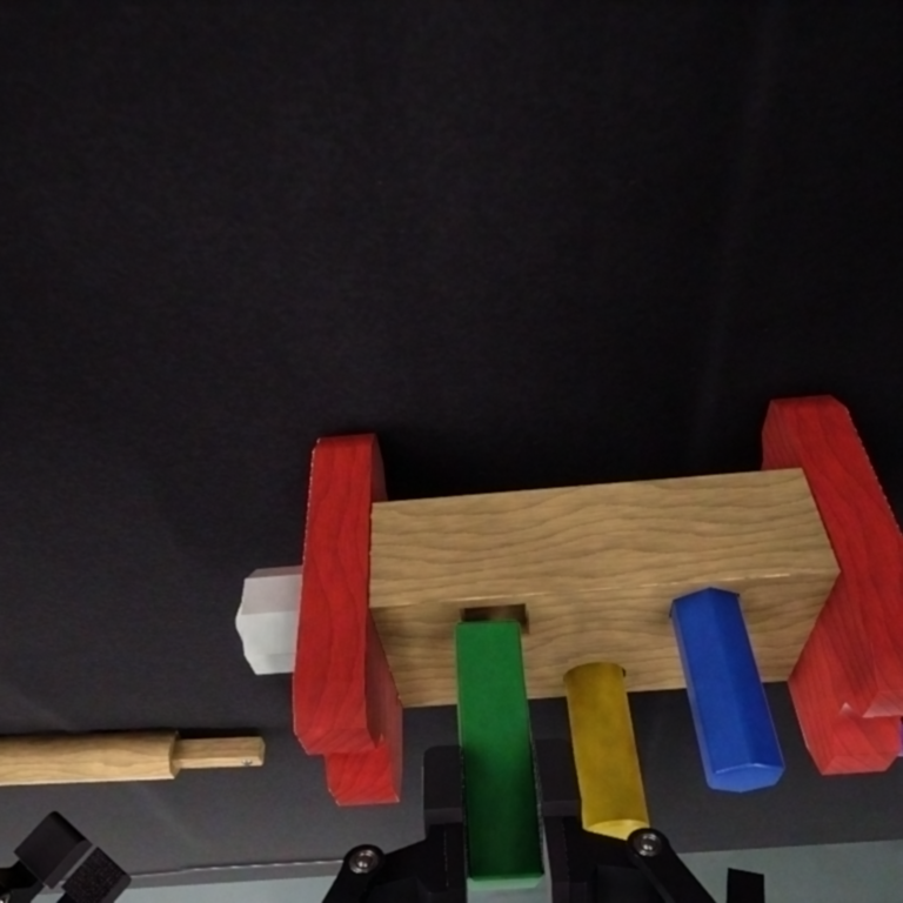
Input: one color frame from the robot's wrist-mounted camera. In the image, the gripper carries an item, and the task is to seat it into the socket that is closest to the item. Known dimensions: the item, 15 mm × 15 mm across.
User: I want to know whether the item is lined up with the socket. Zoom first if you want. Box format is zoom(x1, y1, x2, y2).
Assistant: zoom(250, 513, 640, 903)
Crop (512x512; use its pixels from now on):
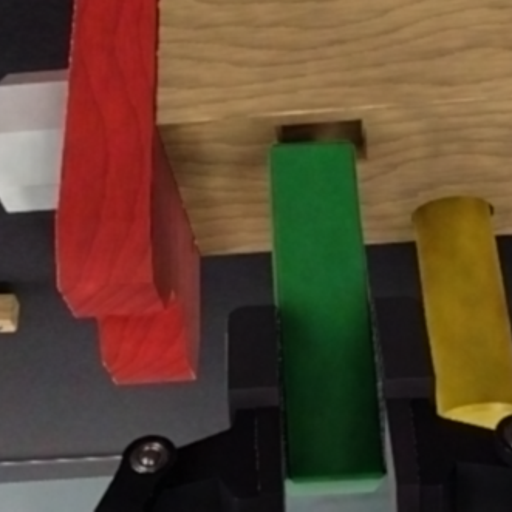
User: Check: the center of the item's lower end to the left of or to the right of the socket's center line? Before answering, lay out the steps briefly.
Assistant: Leading end at [309, 156], socket at [322, 144]
Gap along the axis ≈ 3.5 mm
Pushed straight in, it lands at [308, 139]
Its miss has a component of 13.2 px to the left
Scale that way ≈ 5.48 px/mm
Offset = 13.2 / 5.48 = 2.4 mm
Final answer: left
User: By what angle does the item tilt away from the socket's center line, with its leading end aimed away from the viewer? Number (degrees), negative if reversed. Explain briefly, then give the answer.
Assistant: If it were straight, the item would be seen about 62° from end-on
It's seen about 68° from end-on
Its back end leans 68 - 62 = 6° away from the viewer, so its leading end points toward the viewer
Final answer: -6
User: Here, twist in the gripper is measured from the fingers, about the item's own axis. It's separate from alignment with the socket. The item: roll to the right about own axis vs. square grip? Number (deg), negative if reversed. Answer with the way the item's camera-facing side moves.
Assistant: 3
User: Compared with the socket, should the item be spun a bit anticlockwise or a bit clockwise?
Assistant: anticlockwise
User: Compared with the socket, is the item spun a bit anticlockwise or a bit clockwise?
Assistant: clockwise
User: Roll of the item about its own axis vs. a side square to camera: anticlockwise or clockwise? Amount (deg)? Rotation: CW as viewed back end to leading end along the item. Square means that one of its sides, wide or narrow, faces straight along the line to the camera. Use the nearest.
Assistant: 4° clockwise
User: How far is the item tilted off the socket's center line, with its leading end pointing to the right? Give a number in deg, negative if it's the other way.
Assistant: -1
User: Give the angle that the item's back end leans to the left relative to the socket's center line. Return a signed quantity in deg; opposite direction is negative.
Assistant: -1
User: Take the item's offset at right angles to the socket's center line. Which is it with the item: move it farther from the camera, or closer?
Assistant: Move it farther from the camera, 2.2 mm.
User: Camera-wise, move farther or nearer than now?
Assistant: Farther
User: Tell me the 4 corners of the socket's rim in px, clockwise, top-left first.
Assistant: [276, 126], [363, 119], [365, 160], [283, 166]
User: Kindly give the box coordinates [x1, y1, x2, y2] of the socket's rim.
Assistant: [276, 119, 365, 166]
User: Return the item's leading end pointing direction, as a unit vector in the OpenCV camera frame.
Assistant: [-0.05, -0.83, 0.55]
